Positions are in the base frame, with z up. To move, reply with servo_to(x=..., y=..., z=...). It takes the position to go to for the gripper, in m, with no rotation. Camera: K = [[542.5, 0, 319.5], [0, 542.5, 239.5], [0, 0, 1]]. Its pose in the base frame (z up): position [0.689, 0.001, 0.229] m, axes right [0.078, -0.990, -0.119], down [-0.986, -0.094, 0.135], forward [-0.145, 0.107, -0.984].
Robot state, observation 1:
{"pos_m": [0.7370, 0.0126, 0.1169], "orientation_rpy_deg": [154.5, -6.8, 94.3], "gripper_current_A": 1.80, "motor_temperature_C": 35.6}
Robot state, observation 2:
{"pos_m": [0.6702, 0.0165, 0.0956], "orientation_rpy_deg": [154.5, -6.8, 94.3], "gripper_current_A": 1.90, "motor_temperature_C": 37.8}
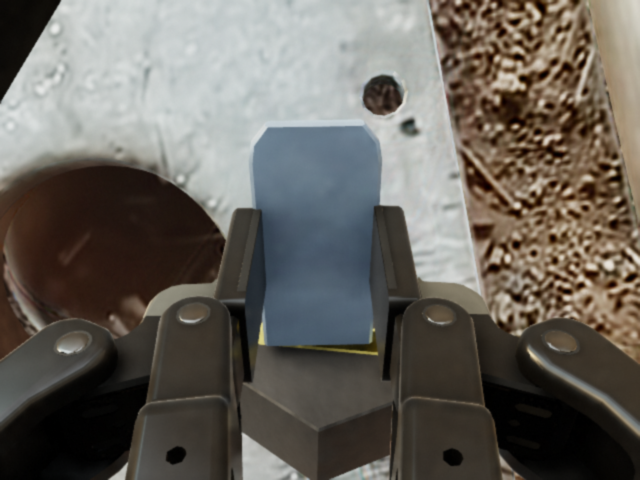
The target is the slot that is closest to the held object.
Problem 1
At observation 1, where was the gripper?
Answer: [0.7370, 0.0126, 0.1169]
